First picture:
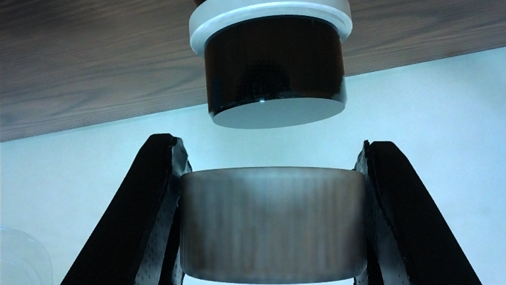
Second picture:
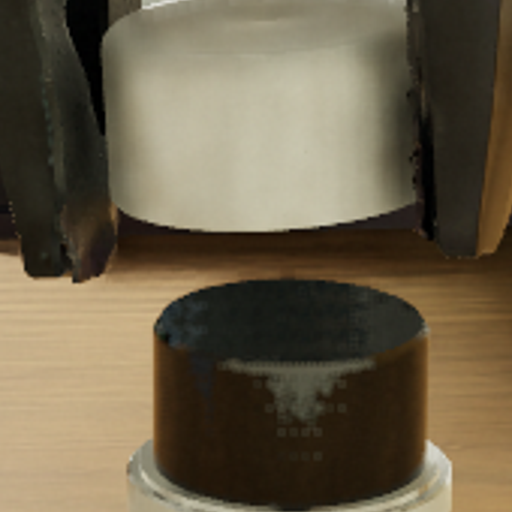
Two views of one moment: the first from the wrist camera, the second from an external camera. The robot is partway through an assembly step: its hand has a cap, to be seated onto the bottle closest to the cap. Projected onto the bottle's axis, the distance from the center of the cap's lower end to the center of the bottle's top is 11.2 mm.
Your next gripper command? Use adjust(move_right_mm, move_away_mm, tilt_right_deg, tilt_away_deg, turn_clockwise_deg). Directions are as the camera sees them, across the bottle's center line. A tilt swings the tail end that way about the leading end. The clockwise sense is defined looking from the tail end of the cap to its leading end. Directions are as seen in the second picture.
adjust(1.4, -4.7, 4, -2, 0)

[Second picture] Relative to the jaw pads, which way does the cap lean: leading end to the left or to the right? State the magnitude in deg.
left, 2°
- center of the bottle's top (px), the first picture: (278, 115)
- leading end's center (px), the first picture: (271, 176)
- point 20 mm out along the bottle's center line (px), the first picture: (289, 227)
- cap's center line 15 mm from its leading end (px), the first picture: (272, 268)
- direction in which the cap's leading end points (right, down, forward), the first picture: [-0.01, -0.99, 0.17]
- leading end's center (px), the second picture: (277, 185)
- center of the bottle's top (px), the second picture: (291, 319)
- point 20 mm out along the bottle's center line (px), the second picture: (294, 106)
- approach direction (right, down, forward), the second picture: [-0.03, 0.94, 0.33]
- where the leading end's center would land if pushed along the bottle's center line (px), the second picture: (276, 302)
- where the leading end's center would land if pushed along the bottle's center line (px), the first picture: (265, 111)
